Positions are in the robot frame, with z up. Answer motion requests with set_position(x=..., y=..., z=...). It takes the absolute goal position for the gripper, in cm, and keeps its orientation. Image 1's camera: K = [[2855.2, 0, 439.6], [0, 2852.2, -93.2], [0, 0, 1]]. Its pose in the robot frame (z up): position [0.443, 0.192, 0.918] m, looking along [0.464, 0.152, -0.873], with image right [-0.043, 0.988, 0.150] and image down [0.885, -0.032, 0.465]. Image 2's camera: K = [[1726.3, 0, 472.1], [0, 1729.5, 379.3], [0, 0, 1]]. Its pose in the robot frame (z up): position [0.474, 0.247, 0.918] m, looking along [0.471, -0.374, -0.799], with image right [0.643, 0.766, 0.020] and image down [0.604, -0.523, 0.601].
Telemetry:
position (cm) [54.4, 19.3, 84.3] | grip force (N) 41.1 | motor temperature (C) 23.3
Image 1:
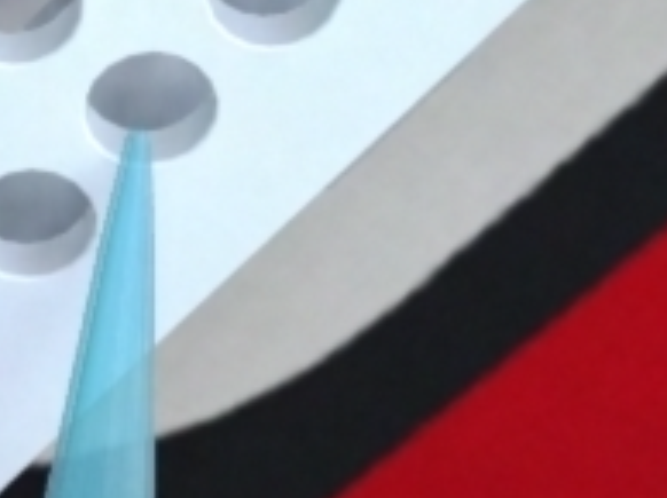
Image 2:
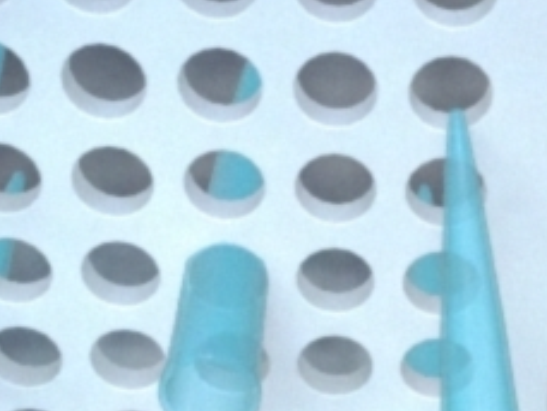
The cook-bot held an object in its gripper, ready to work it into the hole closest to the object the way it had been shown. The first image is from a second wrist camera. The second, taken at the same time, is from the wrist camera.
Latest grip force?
41.1 N

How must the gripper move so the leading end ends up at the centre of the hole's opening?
set_position(x=54.2, y=19.4, z=84.3)

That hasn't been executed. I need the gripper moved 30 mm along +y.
set_position(x=54.4, y=22.3, z=84.3)
